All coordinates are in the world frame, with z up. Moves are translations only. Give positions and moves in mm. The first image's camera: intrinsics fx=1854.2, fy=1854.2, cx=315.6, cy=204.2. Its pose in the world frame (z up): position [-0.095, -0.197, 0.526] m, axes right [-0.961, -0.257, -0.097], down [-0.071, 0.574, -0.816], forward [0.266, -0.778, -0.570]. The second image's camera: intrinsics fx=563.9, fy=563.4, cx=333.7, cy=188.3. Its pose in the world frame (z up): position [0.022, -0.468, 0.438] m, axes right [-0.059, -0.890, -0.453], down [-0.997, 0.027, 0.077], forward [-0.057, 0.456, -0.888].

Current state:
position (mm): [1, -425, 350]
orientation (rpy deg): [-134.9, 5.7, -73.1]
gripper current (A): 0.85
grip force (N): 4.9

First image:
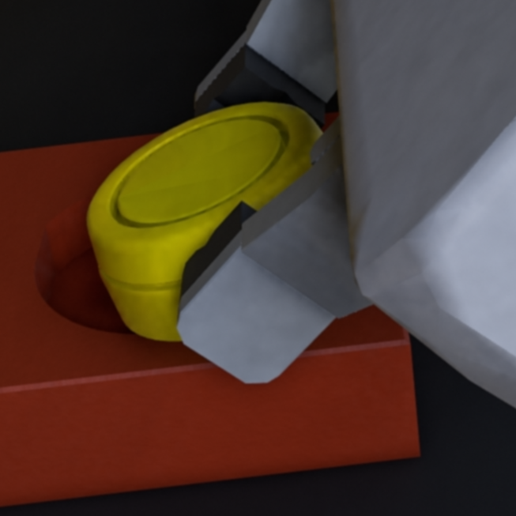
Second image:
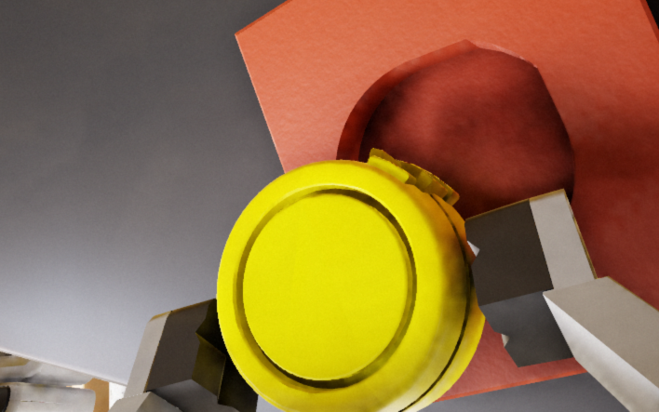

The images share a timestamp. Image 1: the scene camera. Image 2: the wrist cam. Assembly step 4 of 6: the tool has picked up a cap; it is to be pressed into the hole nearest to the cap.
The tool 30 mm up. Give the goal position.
[1, -425, 380]
